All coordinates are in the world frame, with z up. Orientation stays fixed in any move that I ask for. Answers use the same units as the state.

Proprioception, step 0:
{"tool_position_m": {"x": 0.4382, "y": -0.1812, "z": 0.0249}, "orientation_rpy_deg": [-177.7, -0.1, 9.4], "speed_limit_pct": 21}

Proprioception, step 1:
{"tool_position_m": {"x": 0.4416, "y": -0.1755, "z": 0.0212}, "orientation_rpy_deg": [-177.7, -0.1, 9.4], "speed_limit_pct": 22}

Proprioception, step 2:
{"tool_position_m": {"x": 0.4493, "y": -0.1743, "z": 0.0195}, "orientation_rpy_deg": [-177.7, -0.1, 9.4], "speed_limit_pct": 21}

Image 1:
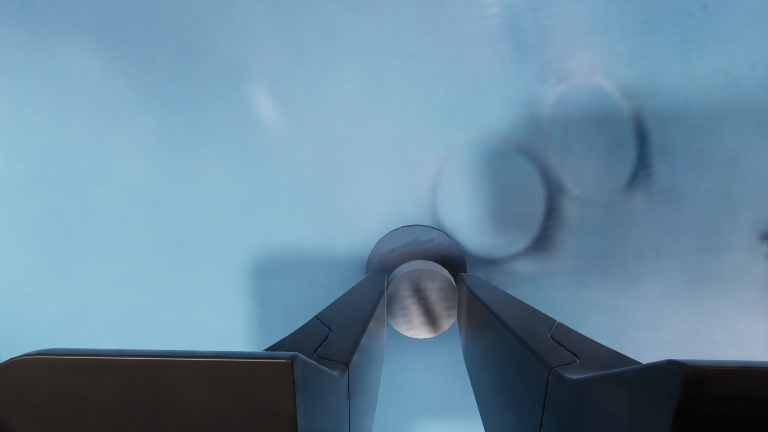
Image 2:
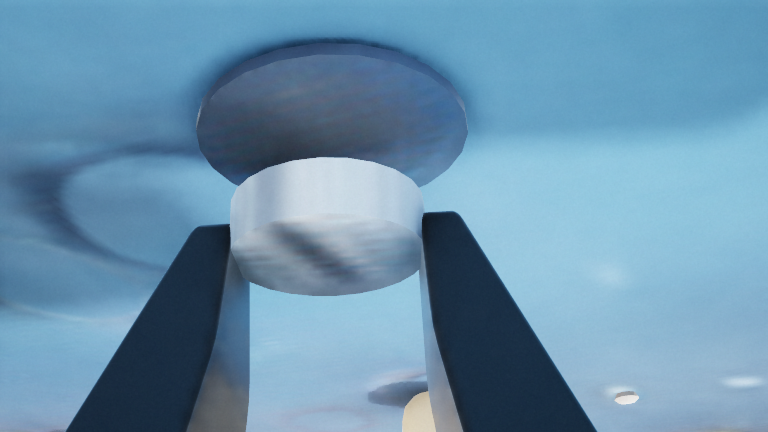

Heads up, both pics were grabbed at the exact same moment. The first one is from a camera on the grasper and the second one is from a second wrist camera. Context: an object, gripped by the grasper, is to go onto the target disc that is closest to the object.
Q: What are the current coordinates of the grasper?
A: {"x": 0.4493, "y": -0.1743, "z": 0.0195}
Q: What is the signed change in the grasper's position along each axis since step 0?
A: {"x": 0.0111, "y": 0.0069, "z": -0.0054}
